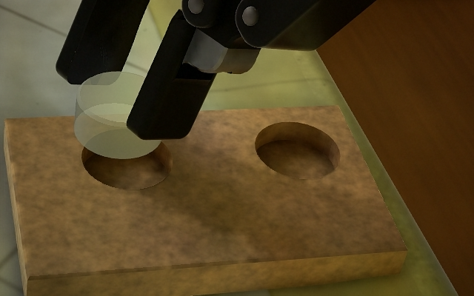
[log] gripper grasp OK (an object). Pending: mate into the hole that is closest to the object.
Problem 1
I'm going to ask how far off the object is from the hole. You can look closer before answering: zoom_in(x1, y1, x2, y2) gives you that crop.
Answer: zoom_in(10, 50, 190, 230)
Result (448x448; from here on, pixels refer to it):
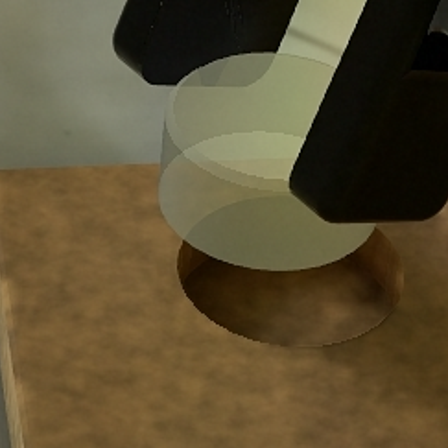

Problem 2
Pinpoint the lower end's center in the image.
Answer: (269, 199)

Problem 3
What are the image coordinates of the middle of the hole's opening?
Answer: (291, 269)

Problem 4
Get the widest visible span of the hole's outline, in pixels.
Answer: 227

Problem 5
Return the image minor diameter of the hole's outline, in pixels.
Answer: 149

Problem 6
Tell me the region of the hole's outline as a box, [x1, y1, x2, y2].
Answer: [177, 196, 403, 346]

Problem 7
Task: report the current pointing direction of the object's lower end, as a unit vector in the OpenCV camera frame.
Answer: [-0.15, 0.77, 0.62]

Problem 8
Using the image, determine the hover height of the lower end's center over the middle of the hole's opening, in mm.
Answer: 5.9

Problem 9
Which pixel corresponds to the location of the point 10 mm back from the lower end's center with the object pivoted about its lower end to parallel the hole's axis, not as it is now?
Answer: (275, 135)

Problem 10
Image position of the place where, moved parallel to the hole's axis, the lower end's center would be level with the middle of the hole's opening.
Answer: (265, 235)

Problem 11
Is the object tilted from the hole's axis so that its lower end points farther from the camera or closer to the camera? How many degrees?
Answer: 1° closer

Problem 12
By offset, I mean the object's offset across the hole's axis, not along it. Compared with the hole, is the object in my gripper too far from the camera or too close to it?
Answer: It's too far from the camera.

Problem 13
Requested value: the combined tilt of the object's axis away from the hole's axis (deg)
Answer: 1
